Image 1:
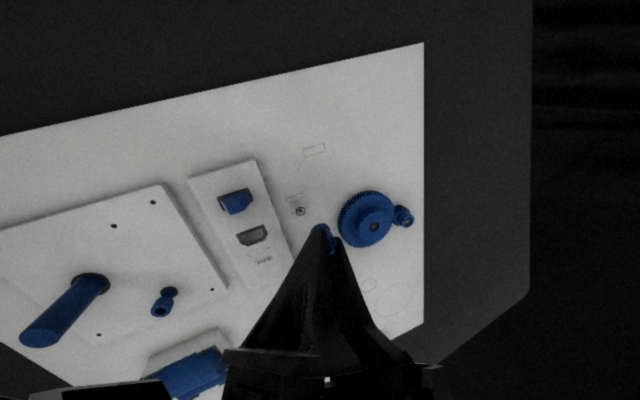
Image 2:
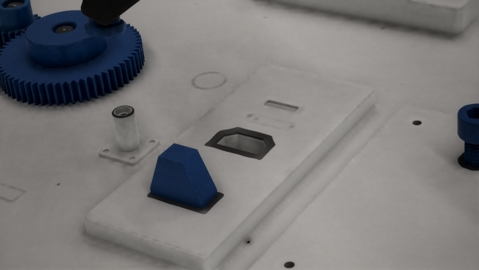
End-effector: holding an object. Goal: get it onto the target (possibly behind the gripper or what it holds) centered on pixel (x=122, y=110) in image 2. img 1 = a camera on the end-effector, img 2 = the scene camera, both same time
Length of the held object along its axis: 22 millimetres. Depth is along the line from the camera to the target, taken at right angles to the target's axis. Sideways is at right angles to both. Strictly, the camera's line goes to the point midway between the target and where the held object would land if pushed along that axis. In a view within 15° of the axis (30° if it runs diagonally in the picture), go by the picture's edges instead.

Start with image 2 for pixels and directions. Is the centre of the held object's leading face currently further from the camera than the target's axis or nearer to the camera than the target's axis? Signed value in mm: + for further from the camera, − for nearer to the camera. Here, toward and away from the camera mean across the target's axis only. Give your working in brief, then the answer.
Image 2: leading end at (105, 31), target at (122, 110)
Image 1: leading end at (319, 230), target at (300, 211)
Let g be the gap along the axis, d the offset away from image 2's camera, and s the offset to the right in image 2
s ≈ -1.2 mm
In image 2 it looks 29.3 mm out along the axis: 0.87 g + 0.49 d = 29.3
In image 1 it looks 5.3 mm across the axis (right is positive): 0.56 d - 0.83 s = 5.3
Solving: g = 29.3 mm, d = 7.7 mm
=> 7.7
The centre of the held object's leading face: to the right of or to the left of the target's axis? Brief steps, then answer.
Leading end at (105, 31), target at (122, 110)
Gap along the axis ≈ 29.2 mm
Pushed straight on, it lands at (117, 101)
Its miss has a component of 3.2 px to the left
Scale that way ≈ 2.69 px/mm
Offset = 3.2 / 2.69 = 1.2 mm
=> left
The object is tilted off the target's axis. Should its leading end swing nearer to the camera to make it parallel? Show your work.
Leading end at (105, 31)
10 mm back along its center line: (103, 4)
If it were straight, that would be at (100, 6)
The difference has a component of 1.9 px further from the camera
At about 1.15 px/mm, that's 1.9 / 1.15 = 1.7 mm
Its rear end leans asin(1.7 / 10) = 10° that way, so its leading end points nearer to the camera
=> no
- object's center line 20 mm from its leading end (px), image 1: (331, 250)
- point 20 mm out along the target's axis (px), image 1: (306, 222)
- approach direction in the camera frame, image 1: [-0.30, -0.36, 0.88]
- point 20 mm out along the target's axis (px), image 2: (114, 63)
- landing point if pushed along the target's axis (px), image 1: (309, 214)
